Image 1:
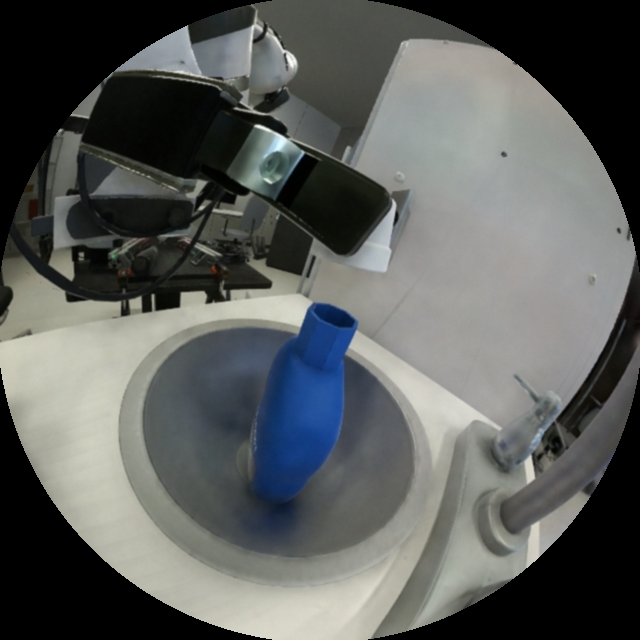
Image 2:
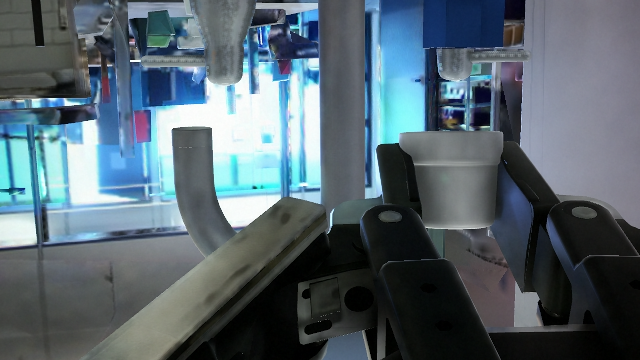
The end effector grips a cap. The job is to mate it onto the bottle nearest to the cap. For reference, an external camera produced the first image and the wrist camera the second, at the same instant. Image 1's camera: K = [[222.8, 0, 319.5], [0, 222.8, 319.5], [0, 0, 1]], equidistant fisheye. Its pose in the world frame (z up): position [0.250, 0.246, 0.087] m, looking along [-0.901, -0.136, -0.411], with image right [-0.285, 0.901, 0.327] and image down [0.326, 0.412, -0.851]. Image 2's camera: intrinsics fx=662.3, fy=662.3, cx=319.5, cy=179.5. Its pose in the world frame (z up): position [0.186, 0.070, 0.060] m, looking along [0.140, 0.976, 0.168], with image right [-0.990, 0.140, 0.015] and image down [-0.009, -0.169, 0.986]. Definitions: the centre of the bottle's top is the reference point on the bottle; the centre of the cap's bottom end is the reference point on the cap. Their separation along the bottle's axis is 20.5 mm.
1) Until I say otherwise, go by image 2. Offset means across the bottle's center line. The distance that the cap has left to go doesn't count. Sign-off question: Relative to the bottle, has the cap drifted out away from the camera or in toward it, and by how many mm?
In toward the camera, 2 mm

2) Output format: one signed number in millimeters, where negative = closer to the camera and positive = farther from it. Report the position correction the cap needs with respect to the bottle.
2

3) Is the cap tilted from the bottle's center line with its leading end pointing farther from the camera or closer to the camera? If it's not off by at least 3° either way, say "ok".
Farther

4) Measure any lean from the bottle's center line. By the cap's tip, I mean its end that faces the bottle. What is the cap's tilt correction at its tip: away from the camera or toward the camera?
The tip needs 8° toward the camera.

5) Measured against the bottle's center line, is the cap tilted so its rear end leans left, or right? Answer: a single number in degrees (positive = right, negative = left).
1
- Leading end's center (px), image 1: (348, 261)
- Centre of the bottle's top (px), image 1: (334, 315)
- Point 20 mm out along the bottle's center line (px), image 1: (354, 264)
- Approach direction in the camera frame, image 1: [-0.33, 0.85, 0.41]
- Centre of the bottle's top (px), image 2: (462, 48)
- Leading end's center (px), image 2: (450, 132)
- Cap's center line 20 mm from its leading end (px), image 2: (449, 213)
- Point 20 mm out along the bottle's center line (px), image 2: (460, 129)
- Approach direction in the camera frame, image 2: [-0.01, -0.99, -0.17]
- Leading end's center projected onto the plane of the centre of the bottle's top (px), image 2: (451, 48)
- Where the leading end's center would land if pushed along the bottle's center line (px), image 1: (327, 315)

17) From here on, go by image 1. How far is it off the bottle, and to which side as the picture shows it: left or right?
2 mm to the left

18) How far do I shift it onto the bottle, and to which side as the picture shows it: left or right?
2 mm to the right
